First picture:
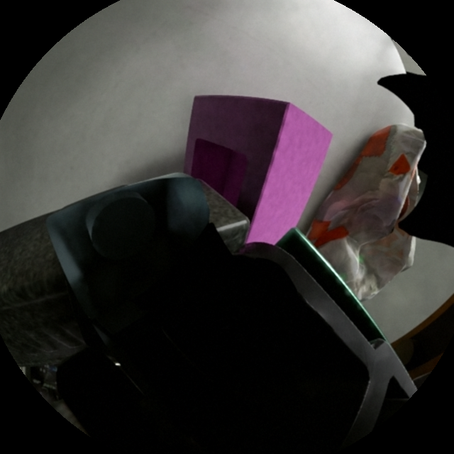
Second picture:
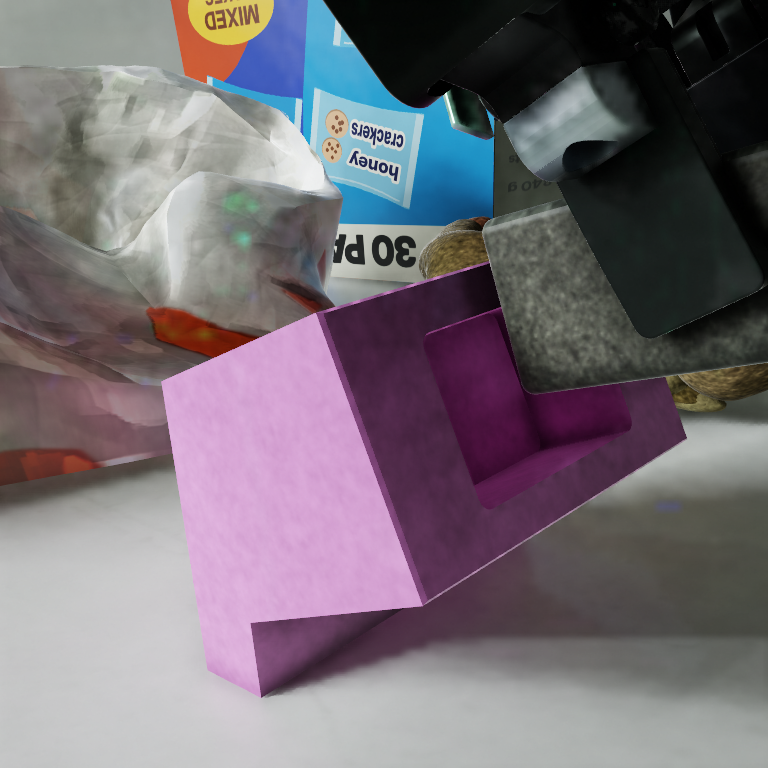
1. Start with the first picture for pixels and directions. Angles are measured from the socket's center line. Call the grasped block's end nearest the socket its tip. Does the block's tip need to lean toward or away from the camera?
It needs to lean away from the camera.
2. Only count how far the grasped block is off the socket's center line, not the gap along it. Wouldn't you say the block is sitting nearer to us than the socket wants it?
Yes
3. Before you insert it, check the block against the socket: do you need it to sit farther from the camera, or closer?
Farther
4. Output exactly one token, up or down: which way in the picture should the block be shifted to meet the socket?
up
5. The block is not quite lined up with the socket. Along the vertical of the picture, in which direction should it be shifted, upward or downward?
Upward
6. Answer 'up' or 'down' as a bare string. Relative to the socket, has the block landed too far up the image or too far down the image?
down
